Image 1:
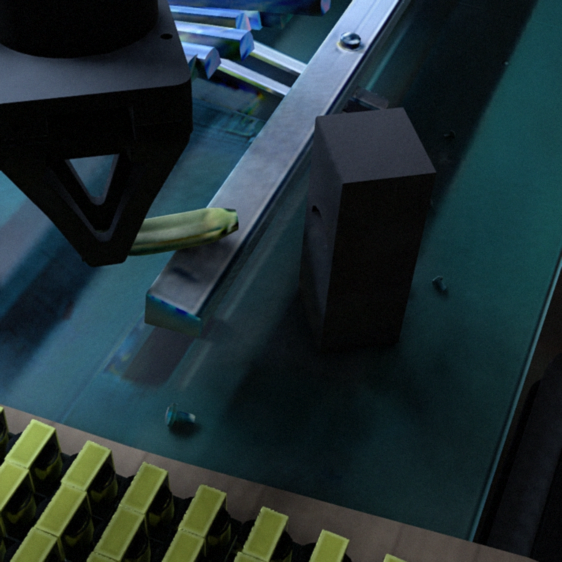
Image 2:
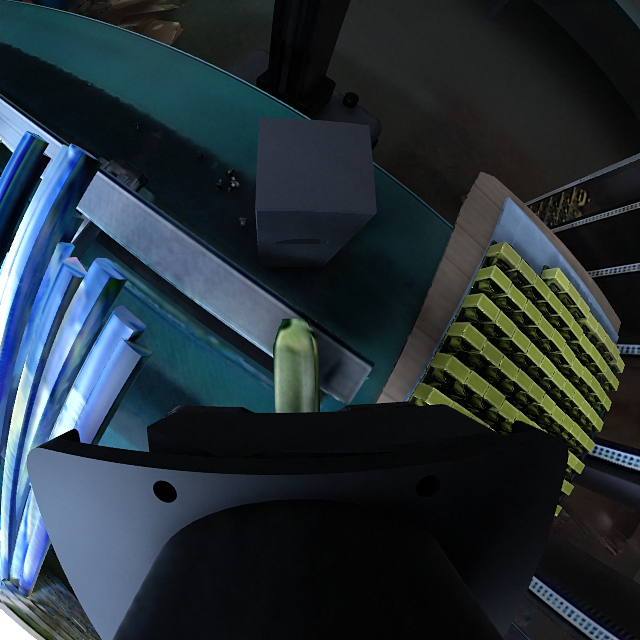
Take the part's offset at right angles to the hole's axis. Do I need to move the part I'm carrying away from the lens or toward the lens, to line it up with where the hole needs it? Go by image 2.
I need to move it away from the lens.
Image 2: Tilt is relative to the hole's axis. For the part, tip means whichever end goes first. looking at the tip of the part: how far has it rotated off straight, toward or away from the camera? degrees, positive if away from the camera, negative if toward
-5.9°
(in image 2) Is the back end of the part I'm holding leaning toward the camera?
No.
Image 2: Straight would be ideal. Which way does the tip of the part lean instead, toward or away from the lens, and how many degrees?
Toward the lens, 5.9°
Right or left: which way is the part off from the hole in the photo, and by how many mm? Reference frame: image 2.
Left, 3.8 mm
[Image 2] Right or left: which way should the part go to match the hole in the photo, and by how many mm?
Right, 3.8 mm
